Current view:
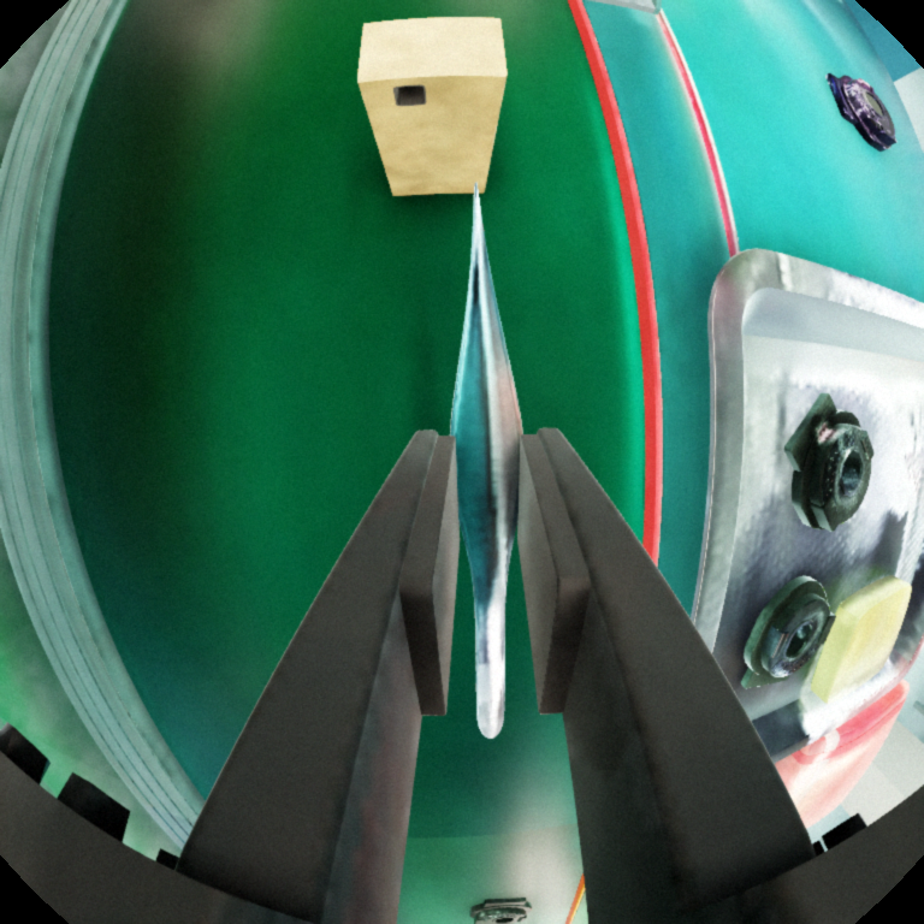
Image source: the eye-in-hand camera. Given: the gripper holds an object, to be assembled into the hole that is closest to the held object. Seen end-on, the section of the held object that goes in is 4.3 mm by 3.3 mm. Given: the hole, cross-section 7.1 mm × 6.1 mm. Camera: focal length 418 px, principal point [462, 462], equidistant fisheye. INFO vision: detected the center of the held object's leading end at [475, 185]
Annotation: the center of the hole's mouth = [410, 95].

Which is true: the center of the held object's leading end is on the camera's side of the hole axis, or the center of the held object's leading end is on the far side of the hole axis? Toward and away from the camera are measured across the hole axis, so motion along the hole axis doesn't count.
Camera's side

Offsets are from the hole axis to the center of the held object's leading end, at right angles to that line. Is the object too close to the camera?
Yes.

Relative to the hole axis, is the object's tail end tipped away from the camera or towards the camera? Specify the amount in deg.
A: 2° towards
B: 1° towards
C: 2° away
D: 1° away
C

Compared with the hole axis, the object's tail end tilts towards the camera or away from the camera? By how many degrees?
Away, 2°

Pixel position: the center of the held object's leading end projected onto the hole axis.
[409, 196]

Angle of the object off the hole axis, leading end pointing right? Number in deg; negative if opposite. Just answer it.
-1

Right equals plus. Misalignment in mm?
12.7 mm

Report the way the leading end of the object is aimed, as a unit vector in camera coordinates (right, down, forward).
[-0.04, -0.98, -0.21]

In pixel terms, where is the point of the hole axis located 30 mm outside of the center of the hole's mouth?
[409, 208]

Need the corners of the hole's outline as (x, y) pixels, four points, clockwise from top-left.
[394, 87], [423, 85], [425, 104], [397, 105]

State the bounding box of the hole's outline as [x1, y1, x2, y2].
[394, 85, 425, 105]

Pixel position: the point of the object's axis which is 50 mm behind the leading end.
[486, 445]

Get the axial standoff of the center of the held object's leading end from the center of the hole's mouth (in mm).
27.1 mm

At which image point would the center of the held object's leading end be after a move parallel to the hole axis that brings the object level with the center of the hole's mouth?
[470, 83]

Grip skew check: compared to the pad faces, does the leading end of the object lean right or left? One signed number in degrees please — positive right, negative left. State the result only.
-1

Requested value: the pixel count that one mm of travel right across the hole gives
4.6
